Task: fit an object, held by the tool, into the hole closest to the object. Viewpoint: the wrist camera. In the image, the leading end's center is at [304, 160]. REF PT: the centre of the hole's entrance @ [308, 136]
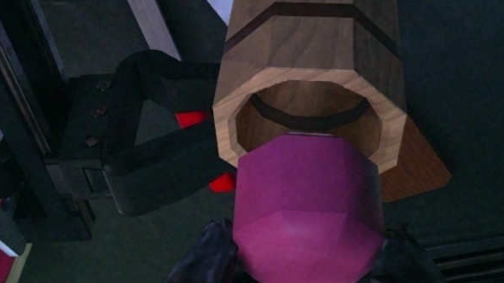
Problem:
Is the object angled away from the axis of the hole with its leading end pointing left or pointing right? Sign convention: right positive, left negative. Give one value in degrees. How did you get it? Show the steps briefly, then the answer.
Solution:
Leading end at [304, 160]
20 mm back along its center line: [306, 248]
If it were straight, that would be at [299, 246]
The difference has a component of 6.4 px right
At about 5.47 px/mm, that's 6.4 / 5.47 = 1.2 mm
Its rear end leans asin(1.2 / 20) = 3° that way, so its leading end points left
=> -3
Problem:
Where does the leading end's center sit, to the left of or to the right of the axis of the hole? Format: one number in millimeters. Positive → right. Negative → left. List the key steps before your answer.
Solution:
Leading end at [304, 160], hole at [308, 136]
Gap along the axis ≈ 12.7 mm
Pushed straight in, it lands at [307, 114]
Its miss has a component of 1.7 px left
Scale that way ≈ 4.52 px/mm
Offset = 1.7 / 4.52 = 0.4 mm
=> -0.4
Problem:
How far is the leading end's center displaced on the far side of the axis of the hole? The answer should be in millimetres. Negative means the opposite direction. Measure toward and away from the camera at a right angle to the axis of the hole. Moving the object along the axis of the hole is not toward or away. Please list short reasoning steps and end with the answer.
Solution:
Leading end at [304, 160], hole at [308, 136]
Gap along the axis ≈ 12.7 mm
Pushed straight in, it lands at [307, 114]
Its miss has a component of 21.8 px to the near side
Scale that way ≈ 2.99 px/mm
Offset = 21.8 / 2.99 = 7.3 mm
=> -7.3
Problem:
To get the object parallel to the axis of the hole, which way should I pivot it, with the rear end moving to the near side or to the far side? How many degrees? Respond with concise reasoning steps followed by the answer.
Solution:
If it were straight, the object would be seen about 52° from end-on
It's seen about 54° from end-on
Its rear end leans 54 - 52 = 2° to the far side, so its leading end points to the near side
=> 2° to the near side
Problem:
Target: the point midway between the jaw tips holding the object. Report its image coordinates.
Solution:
[302, 224]
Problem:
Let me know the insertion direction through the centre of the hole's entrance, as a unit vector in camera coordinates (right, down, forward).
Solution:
[0.09, -0.75, 0.65]
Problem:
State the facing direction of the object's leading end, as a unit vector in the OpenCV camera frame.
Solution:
[0.03, -0.78, 0.63]
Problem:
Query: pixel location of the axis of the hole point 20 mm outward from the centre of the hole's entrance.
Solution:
[303, 210]
